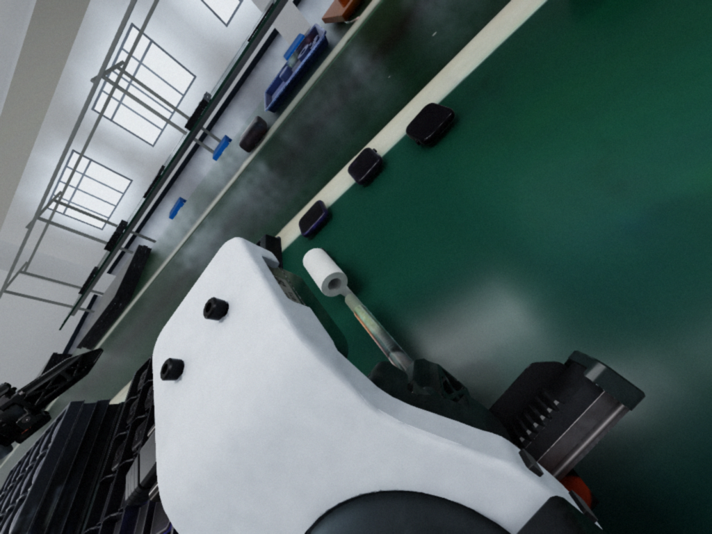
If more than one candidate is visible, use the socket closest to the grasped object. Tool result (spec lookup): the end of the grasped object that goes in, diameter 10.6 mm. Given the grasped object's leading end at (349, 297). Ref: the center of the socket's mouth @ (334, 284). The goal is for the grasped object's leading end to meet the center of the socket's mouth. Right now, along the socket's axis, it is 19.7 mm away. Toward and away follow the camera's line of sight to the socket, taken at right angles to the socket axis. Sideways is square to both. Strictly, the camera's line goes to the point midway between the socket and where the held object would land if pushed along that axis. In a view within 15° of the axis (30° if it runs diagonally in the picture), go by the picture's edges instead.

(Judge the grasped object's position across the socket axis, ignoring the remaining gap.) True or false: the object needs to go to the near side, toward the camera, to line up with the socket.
True
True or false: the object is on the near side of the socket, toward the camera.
False
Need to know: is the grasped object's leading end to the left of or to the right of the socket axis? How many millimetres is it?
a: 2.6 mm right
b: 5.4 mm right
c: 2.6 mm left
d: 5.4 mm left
a
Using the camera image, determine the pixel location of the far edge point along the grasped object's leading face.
(352, 301)
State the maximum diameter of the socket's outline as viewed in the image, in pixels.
15 px
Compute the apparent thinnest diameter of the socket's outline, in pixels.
11 px
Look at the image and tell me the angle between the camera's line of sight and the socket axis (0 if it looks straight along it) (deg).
41°
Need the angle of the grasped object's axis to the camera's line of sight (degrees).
45°
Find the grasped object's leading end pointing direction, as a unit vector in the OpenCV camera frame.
[-0.47, -0.47, 0.75]
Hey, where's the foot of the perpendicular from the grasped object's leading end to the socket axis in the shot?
(344, 297)
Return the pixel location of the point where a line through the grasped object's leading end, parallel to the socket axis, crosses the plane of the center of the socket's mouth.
(339, 285)
